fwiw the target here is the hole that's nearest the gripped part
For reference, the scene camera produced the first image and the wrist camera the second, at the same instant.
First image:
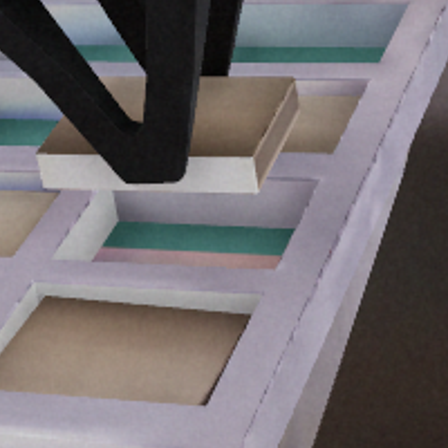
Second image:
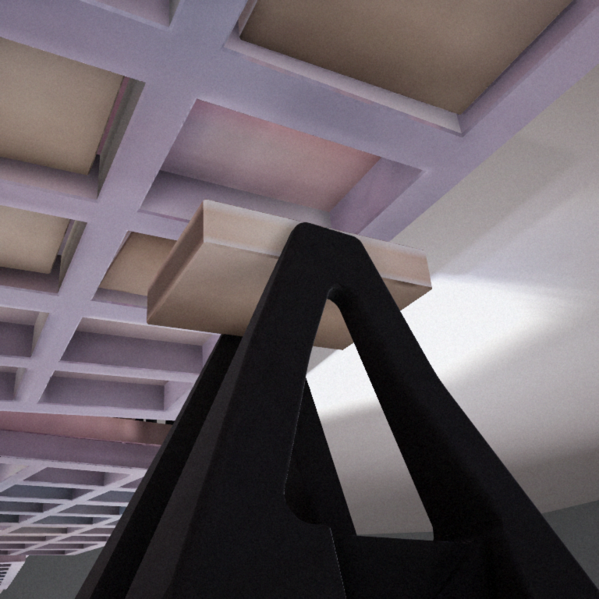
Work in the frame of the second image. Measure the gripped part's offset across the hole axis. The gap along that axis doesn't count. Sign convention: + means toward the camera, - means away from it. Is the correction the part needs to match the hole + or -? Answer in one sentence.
The correction is +.
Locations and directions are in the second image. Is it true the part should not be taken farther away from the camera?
Yes
